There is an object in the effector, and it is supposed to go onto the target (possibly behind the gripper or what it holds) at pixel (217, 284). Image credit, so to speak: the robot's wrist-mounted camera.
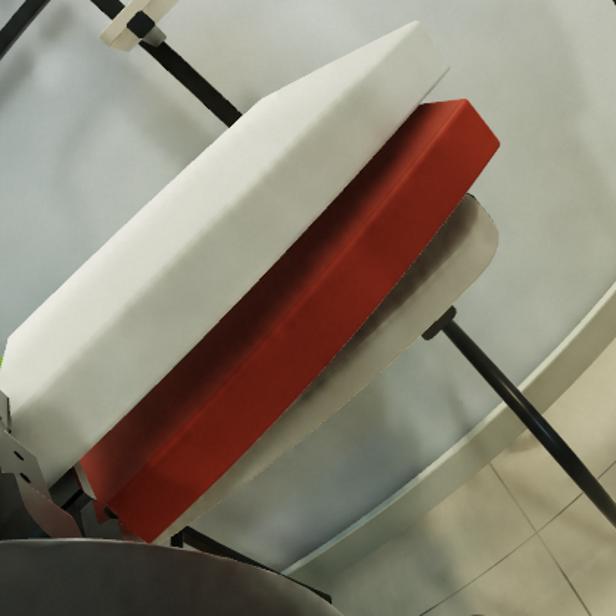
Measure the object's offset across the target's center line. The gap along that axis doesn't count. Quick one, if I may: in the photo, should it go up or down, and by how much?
Down, 9 mm
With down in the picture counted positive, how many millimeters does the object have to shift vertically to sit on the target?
9 mm
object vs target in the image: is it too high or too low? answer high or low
high
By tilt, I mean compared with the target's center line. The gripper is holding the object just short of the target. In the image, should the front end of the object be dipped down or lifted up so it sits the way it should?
up
